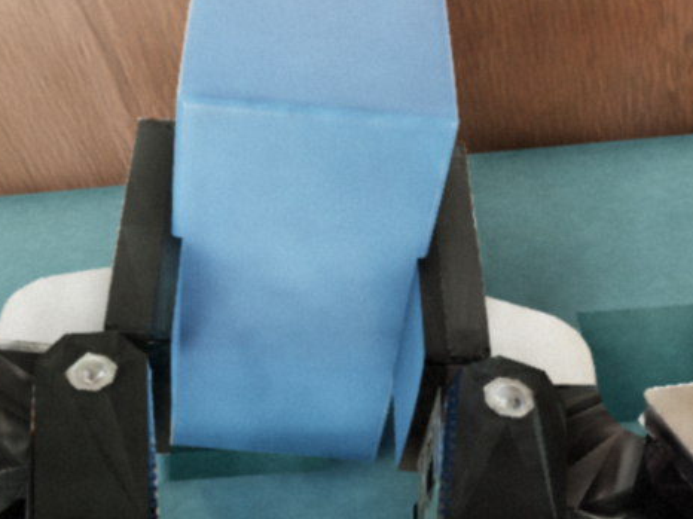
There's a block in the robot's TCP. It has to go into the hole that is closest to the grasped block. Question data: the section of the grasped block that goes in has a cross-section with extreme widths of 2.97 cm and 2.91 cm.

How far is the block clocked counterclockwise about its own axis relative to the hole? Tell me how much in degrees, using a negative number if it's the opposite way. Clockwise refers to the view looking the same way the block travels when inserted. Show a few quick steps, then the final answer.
Across its leading end, its midline runs from (174, 364) to (373, 380)
Matched to the hole, that would run from (174, 367) to (373, 377)
So it's rolled about 3° clockwise
=> -3
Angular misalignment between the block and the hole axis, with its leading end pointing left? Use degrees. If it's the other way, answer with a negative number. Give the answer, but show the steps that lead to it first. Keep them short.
Leading end at (274, 372)
50 mm back along its center line: (308, 98)
If it were straight, that would be at (226, 88)
The difference has a component of 78.0 px right
At about 8.64 px/mm, that's 78.0 / 8.64 = 9.0 mm
Its rear end leans asin(9.0 / 50) = 10° that way, so its leading end points left
=> 10
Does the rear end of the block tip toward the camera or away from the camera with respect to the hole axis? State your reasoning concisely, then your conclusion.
If it were straight, the block would be seen about 42° from end-on
It's seen about 39° from end-on
Its rear end leans 42 - 39 = 3° toward the camera, so its leading end points away from the camera
=> Toward
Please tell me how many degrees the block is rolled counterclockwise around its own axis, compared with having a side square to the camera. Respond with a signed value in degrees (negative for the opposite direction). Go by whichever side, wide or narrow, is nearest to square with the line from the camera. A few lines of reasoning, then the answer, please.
Across its leading end, its midline runs from (174, 364) to (373, 380)
Square to the camera, that would run from (175, 359) to (373, 385)
So it's rolled about 3° counterclockwise
=> 3
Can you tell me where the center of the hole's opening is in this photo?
(227, 392)
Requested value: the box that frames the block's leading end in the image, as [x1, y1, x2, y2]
[164, 290, 375, 464]
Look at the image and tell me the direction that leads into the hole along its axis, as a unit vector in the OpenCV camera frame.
[0.12, 0.71, 0.69]
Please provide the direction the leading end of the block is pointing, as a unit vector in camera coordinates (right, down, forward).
[-0.07, 0.69, 0.72]
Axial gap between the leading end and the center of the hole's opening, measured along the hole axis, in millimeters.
3.1 mm
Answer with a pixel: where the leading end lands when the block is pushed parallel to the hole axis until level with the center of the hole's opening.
(276, 386)
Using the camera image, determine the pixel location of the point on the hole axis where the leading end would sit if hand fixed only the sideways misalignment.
(224, 379)
